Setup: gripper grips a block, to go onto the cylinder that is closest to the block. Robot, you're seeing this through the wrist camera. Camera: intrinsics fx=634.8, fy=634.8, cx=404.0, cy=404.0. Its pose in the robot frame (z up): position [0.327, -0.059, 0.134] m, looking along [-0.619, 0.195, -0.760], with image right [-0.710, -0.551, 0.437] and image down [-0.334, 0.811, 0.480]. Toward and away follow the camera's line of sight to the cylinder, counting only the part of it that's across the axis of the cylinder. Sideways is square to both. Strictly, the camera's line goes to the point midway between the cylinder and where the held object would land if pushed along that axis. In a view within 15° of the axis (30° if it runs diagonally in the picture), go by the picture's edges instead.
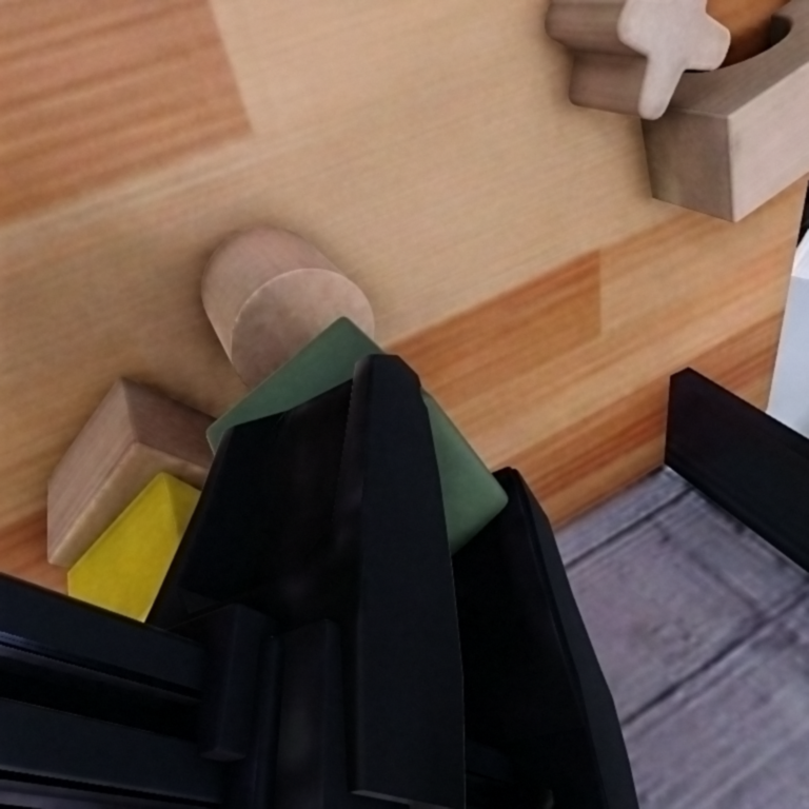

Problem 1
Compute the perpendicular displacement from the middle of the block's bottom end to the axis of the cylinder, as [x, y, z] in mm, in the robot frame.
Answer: [-1.2, -6.1, 0.0]
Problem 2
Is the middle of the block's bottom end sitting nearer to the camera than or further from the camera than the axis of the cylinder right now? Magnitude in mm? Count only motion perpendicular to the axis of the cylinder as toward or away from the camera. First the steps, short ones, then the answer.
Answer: Leading end at [323, 421], cylinder at [307, 341]
Gap along the axis ≈ 21.2 mm
Pushed straight on, it lands at [285, 365]
Its miss has a component of 7.0 px further from the camera
Scale that way ≈ 4.6 px/mm
Offset = 7.0 / 4.6 = 1.5 mm
Final answer: further, 1.5 mm
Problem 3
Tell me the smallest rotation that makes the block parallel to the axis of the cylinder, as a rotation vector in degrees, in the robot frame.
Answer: [0, -1, 0]
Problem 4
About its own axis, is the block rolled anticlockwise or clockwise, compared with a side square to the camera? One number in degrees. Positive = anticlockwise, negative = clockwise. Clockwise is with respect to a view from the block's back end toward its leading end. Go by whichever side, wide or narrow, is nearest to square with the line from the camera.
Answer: 8
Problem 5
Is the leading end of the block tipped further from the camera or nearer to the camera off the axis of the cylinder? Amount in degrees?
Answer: further, 1°
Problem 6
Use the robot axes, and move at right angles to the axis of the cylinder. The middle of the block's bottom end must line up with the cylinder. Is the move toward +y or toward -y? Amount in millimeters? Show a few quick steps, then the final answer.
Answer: Move to the right ≈ 6.0 mm, along [-0.43, -0.90, 0.00]
Move further from the camera ≈ -1.5 mm, along [-0.90, 0.43, 0.00]
y: 6.0 × -0.9 + -1.5 × 0.43 = -6.0 mm
Final answer: -y, 6.0 mm
